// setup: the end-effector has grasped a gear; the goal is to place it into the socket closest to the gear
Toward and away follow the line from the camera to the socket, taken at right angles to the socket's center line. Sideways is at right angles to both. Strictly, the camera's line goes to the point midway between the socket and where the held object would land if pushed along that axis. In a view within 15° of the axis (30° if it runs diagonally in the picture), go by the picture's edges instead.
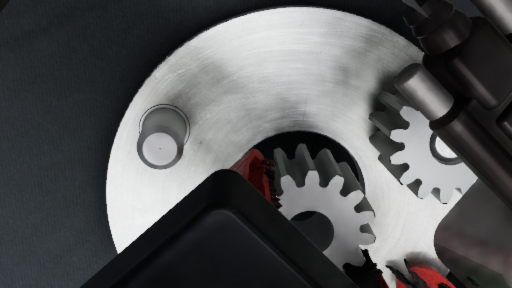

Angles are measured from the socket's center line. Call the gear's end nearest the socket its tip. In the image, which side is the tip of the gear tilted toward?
Right
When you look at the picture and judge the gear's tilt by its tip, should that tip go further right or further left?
The tip should go further left.
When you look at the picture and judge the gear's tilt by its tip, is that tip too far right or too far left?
The tip is too far right.
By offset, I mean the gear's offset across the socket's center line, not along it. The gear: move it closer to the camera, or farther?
Farther
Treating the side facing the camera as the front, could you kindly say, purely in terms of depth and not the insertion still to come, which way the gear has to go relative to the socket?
Toward the back
